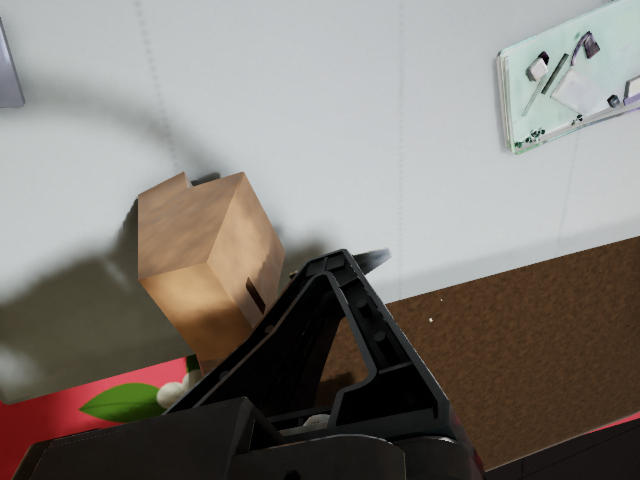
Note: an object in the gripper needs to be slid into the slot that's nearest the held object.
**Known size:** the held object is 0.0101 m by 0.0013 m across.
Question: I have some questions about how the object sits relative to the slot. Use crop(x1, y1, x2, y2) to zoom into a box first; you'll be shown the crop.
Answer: crop(210, 140, 450, 380)
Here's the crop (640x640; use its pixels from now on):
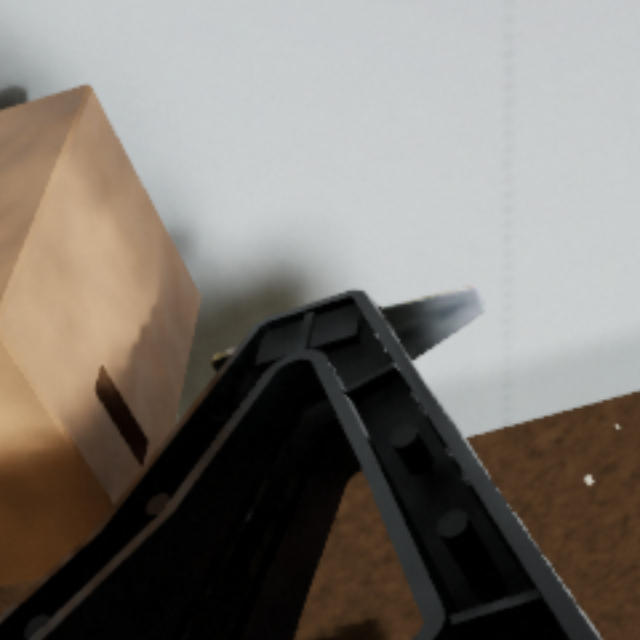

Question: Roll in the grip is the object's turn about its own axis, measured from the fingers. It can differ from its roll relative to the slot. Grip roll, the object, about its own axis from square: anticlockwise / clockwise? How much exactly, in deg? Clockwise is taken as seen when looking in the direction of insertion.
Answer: Anticlockwise, 1 degree

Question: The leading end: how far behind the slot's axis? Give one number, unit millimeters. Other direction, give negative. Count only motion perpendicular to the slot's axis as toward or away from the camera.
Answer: 1.5

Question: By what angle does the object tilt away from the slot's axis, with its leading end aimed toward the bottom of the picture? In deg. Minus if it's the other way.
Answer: 5

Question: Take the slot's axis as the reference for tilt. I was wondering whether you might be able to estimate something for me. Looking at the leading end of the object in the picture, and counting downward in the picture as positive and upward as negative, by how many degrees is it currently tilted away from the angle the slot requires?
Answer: +5°

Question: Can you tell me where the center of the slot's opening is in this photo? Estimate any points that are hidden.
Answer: [122, 416]

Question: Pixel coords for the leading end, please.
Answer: [228, 387]

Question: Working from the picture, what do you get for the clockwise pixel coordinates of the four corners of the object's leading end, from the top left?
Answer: [209, 355], [247, 410], [246, 418], [208, 362]

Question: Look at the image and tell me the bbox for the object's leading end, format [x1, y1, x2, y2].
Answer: [208, 355, 247, 418]

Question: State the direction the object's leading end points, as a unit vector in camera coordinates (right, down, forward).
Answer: [-0.91, 0.32, 0.27]

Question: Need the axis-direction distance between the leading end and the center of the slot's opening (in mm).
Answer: 13.4 mm

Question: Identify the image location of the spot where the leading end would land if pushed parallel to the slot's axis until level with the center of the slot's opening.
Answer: [126, 410]

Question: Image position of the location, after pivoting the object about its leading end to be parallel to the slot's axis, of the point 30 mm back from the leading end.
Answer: [476, 330]
